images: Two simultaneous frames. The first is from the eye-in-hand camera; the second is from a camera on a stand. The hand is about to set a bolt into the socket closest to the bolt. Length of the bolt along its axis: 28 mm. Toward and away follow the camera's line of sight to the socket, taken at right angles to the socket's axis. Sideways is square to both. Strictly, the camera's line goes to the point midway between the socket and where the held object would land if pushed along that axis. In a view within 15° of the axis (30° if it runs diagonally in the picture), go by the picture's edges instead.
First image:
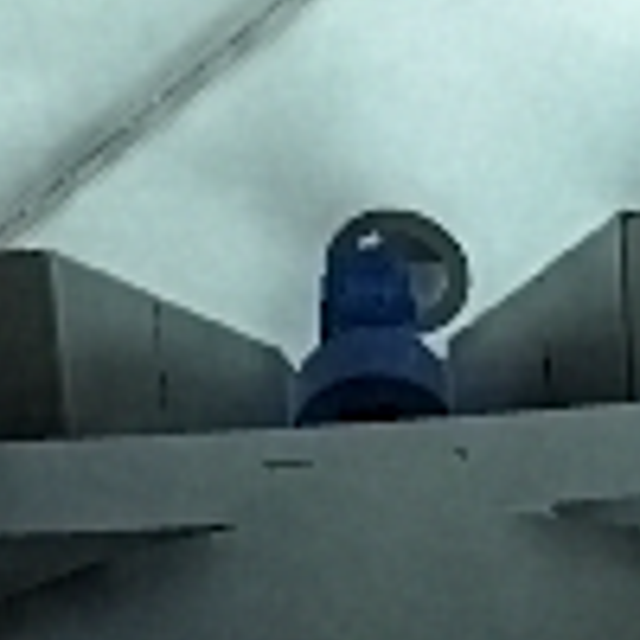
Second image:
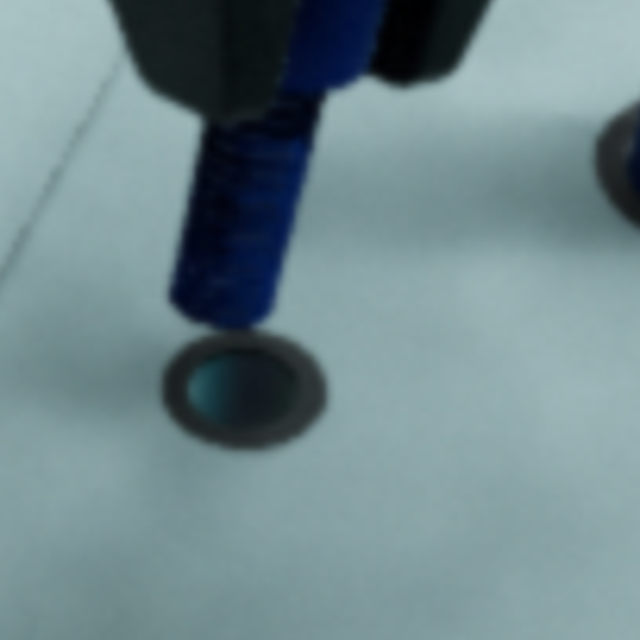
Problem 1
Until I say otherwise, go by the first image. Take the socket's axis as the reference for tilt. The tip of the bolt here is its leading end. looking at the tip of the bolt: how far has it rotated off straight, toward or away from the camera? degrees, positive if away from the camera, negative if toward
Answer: +9°

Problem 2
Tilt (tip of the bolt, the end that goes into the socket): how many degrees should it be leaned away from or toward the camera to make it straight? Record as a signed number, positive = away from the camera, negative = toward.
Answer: -9°

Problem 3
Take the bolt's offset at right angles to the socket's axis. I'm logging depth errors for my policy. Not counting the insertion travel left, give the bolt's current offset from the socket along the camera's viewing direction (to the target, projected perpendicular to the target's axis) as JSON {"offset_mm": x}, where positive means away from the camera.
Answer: {"offset_mm": -2.1}

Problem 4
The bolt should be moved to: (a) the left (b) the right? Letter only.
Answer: b

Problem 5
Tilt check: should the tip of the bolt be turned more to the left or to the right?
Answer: right
